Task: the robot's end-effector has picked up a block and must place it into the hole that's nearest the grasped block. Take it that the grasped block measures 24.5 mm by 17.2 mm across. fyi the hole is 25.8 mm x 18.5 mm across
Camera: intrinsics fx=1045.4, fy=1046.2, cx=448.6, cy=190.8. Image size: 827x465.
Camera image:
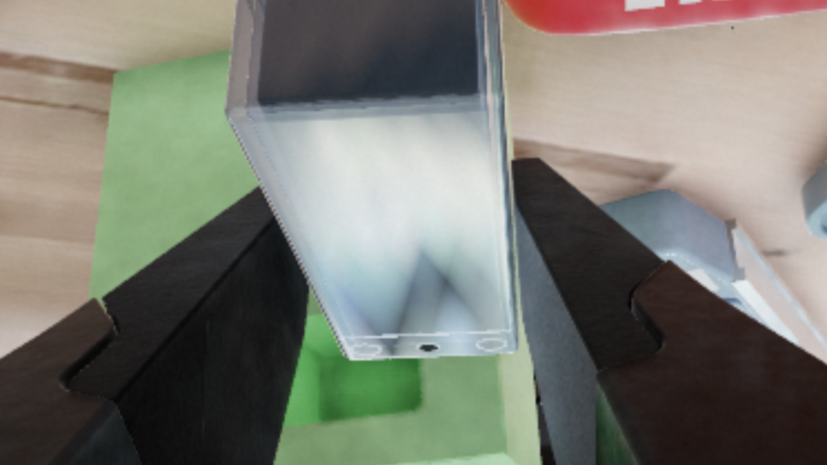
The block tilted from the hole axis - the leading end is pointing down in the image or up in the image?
Down
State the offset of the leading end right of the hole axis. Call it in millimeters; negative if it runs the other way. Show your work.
Leading end at (431, 302), hole at (345, 363)
Gap along the axis ≈ 20.9 mm
Pushed straight in, it lands at (466, 346)
Its miss has a component of 121.8 px right
Scale that way ≈ 5.92 px/mm
Offset = 121.8 / 5.92 = 20.6 mm
Answer: +20.6
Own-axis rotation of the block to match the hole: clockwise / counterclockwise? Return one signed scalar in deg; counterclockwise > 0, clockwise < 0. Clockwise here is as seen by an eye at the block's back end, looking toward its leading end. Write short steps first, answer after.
Across its leading end, its midline runs from (346, 306) to (517, 298)
Matched to the hole, that would run from (346, 308) to (517, 296)
So it's rolled about 2° clockwise
Answer: +2
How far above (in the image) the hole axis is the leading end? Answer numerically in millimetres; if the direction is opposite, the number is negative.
+1.2
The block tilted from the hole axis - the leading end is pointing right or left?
Left
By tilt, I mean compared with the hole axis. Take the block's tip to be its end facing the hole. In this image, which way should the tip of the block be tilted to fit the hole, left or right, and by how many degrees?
Right, 10 degrees
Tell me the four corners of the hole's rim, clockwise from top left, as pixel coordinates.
(273, 321), (418, 300), (422, 410), (270, 428)
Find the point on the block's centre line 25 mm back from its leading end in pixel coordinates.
(411, 223)
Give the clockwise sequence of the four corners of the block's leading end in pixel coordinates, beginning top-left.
(348, 252), (514, 244), (520, 355), (344, 362)
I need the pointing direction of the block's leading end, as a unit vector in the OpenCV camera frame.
[0.08, 0.48, 0.88]
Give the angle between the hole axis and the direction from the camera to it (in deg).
27
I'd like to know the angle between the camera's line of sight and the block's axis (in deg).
23
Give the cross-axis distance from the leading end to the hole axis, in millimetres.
20.6
